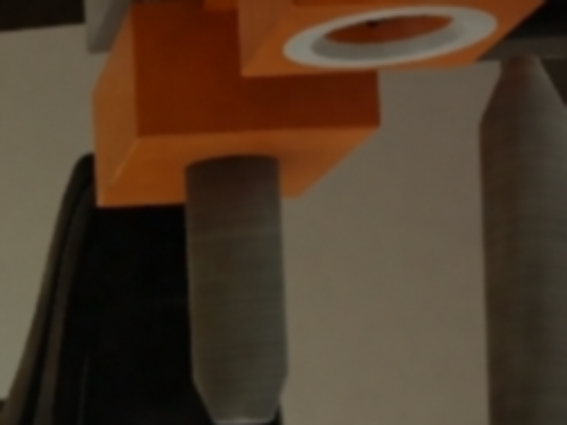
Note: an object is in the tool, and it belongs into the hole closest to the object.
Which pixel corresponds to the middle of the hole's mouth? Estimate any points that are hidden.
(388, 38)
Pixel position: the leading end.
(521, 58)
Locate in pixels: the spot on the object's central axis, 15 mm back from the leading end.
(529, 254)
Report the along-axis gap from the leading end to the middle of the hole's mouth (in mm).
3
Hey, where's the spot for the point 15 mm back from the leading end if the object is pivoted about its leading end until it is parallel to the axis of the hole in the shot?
(530, 268)
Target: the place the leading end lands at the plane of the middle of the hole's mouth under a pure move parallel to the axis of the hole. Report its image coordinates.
(519, 17)
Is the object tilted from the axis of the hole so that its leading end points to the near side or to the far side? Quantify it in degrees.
14.2° to the far side
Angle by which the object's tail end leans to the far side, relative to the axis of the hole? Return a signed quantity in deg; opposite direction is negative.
-14.2
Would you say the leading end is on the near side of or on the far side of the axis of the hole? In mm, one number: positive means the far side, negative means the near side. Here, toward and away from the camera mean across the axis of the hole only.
-1
